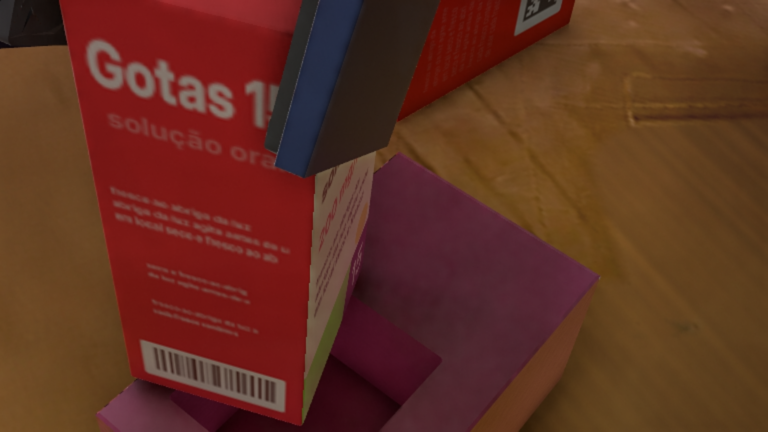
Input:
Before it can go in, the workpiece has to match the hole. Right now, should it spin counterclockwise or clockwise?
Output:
clockwise
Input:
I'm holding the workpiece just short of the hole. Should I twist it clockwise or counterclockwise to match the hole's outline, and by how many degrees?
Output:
Clockwise, 23 degrees.
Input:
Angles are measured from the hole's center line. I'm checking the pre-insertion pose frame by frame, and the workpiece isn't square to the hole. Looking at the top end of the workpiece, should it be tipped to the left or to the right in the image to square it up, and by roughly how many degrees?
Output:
To the left, about 2°
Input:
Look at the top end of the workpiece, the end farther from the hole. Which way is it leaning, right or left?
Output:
Right
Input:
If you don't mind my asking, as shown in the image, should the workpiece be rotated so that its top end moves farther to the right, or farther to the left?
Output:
Its top end should move 2° farther to the left.
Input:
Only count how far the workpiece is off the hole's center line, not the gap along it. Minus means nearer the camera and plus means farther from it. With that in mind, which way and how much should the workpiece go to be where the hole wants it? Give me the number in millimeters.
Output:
-13.1 mm
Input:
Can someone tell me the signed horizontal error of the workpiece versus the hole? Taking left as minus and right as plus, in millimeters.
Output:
-10.3 mm
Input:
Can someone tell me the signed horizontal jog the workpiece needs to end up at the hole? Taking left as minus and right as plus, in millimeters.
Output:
+10.3 mm
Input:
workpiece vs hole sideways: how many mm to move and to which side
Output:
10.3 mm, right
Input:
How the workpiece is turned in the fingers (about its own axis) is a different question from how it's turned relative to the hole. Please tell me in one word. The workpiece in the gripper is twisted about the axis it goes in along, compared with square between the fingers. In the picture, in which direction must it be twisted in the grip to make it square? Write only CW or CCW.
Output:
CW
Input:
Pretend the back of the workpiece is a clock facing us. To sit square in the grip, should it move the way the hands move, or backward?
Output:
It should move the way the hands move, 11°.
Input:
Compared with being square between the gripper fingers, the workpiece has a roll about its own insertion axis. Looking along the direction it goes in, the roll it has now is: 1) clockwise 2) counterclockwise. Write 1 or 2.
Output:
2
